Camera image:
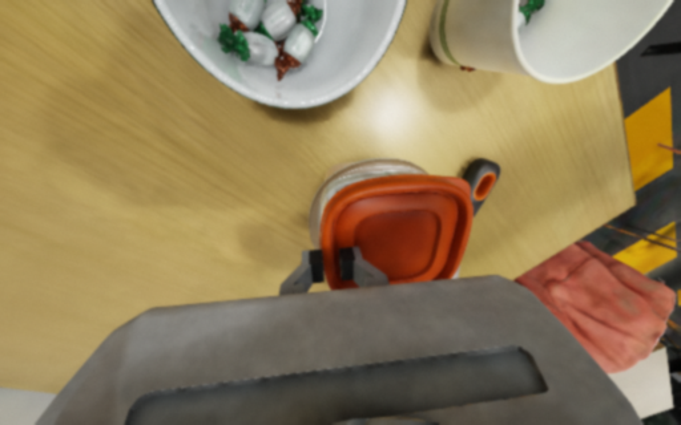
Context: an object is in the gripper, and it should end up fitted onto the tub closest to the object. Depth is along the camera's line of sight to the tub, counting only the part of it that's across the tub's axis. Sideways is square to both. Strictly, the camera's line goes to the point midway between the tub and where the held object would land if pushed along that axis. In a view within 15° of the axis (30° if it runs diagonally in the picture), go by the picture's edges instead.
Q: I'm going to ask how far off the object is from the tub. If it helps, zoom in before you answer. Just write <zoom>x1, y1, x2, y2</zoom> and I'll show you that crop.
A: <zoom>280, 60, 560, 340</zoom>
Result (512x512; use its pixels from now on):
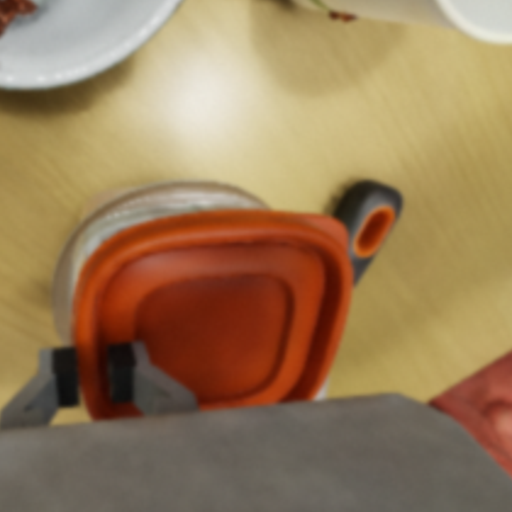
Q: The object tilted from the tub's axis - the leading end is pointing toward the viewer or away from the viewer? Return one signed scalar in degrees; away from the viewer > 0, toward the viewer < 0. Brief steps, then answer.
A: If it were straight, the object would be seen about 45° from end-on
It's seen about 41° from end-on
Its rear end leans 45 - 41 = 4° toward the viewer, so its leading end points away from the viewer
Answer: +4
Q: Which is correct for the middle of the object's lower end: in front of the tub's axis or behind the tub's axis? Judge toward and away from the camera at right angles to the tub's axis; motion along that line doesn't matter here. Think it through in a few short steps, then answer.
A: Leading end at (209, 331), tub at (180, 312)
Gap along the axis ≈ 25.6 mm
Pushed straight on, it lands at (190, 298)
Its miss has a component of 8.1 px toward the viewer
Scale that way ≈ 1.56 px/mm
Offset = 8.1 / 1.56 = 5.2 mm
Answer: In front
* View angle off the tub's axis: 41 degrees
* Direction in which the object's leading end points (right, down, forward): [-0.11, -0.48, 0.87]
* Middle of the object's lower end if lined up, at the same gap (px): (197, 347)
